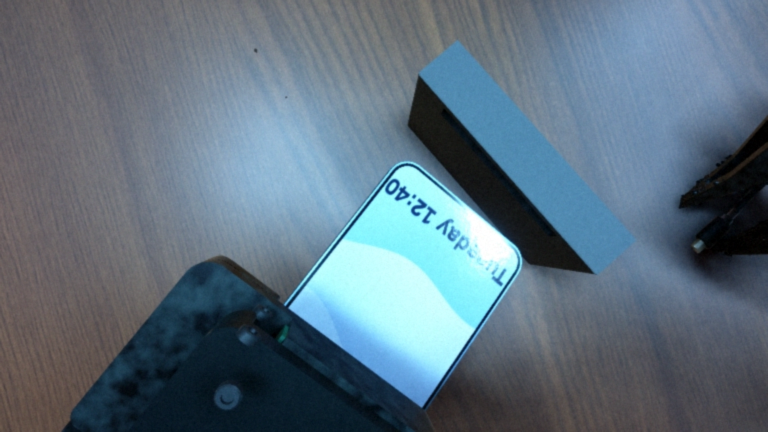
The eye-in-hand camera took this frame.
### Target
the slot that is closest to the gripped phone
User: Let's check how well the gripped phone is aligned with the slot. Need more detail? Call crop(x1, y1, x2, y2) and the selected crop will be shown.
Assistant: crop(300, 60, 670, 430)
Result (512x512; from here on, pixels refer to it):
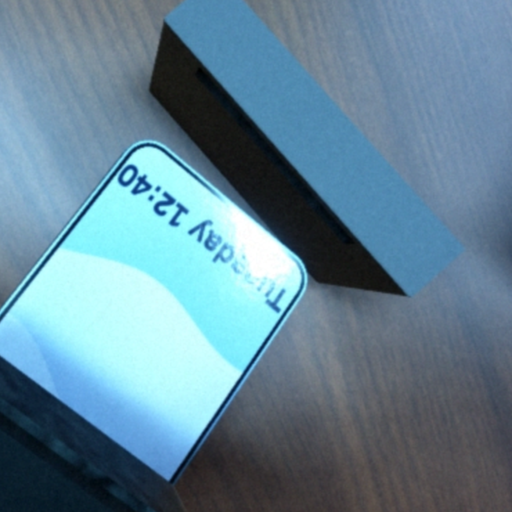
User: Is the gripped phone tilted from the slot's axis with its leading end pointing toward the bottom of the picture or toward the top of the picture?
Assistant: up
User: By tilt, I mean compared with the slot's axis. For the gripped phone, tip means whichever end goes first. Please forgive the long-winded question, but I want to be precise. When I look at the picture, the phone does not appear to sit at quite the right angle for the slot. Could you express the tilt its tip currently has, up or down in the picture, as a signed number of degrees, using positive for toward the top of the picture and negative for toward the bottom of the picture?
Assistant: +12°
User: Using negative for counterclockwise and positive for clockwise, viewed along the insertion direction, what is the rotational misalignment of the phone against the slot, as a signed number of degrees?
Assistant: +8°
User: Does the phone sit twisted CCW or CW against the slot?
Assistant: It sits twisted 8° CW.
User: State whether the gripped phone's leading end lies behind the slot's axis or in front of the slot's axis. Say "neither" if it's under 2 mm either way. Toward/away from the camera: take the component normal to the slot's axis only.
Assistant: neither
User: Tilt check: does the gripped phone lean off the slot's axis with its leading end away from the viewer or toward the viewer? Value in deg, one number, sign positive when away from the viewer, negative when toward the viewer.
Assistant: 7
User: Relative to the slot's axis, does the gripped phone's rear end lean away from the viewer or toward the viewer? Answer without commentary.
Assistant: toward
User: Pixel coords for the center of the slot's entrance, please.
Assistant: x=272, y=156
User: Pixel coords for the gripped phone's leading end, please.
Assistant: x=228, y=203
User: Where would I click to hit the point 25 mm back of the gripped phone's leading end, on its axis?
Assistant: x=185, y=262
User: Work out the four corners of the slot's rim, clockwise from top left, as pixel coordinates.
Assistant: x=199, y=66, x=356, y=243, x=344, y=244, x=195, y=74
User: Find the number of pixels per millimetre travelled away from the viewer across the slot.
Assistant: 0.9
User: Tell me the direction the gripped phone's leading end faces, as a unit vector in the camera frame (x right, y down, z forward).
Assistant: [0.60, -0.78, 0.19]
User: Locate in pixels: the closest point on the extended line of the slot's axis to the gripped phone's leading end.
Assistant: x=224, y=198
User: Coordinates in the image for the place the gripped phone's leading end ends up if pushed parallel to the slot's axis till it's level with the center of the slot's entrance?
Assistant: x=277, y=160
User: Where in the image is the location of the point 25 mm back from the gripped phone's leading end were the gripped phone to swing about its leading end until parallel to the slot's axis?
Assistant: x=172, y=252
